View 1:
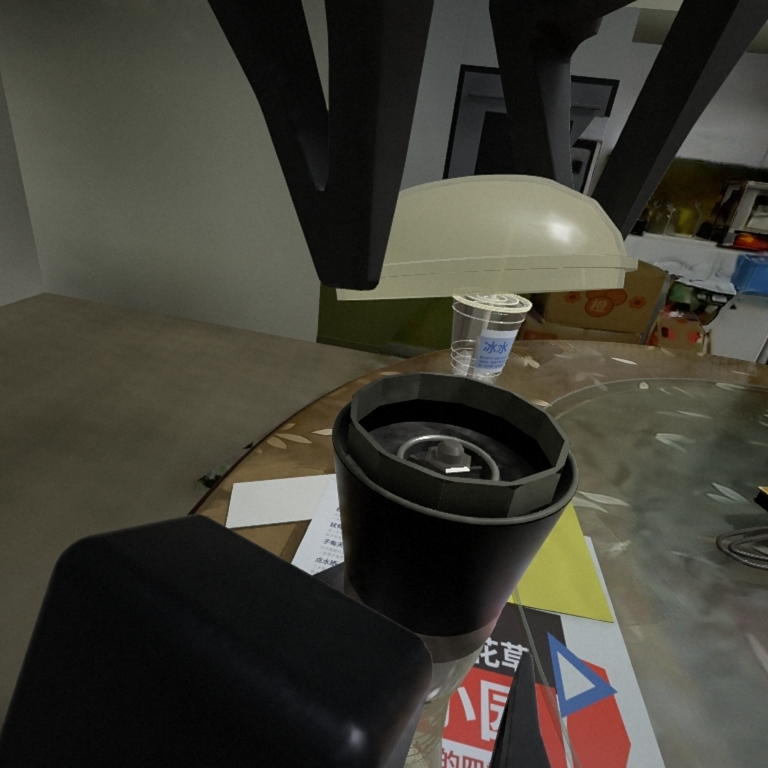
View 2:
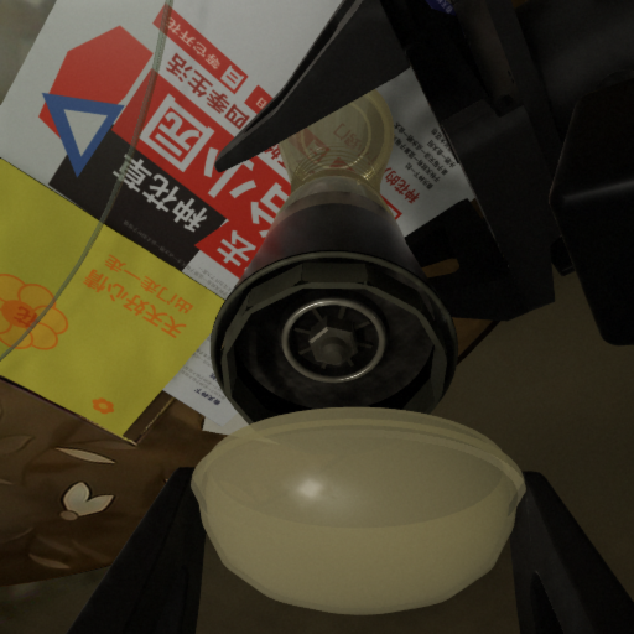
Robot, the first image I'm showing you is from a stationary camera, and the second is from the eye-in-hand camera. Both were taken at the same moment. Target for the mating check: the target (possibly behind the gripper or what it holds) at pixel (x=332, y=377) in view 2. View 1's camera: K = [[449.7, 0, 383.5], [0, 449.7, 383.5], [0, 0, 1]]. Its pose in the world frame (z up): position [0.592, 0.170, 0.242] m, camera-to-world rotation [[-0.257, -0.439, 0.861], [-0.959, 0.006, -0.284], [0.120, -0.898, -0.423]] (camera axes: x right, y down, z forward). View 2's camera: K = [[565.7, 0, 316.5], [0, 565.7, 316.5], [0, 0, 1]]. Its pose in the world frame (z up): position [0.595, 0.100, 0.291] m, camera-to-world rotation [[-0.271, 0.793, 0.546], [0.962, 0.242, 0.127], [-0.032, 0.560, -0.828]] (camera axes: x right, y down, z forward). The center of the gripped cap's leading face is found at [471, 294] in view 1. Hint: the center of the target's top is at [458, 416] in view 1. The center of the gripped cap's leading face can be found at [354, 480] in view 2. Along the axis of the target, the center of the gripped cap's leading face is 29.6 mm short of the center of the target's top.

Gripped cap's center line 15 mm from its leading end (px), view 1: [471, 216]
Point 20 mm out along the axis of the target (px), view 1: [475, 336]
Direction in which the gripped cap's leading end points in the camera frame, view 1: [0.04, 0.98, 0.18]
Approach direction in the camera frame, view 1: [-0.12, 0.90, 0.42]
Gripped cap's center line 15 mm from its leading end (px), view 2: [356, 567]
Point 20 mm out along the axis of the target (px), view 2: [331, 443]
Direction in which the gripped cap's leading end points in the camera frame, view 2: [0.03, -0.78, 0.62]
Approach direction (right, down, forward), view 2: [0.03, -0.56, 0.83]
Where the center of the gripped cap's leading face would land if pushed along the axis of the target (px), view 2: [351, 375]
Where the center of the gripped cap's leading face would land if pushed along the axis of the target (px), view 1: [445, 421]
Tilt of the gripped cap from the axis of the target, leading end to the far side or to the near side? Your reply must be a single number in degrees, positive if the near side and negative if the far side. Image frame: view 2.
17
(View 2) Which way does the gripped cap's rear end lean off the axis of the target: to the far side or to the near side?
Far side
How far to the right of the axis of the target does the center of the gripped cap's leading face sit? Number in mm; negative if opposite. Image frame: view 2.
4
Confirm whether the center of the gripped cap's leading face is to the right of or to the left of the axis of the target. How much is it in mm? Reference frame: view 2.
4 mm right
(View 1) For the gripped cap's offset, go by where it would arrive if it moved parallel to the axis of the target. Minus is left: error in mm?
-3 mm
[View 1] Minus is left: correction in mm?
3 mm
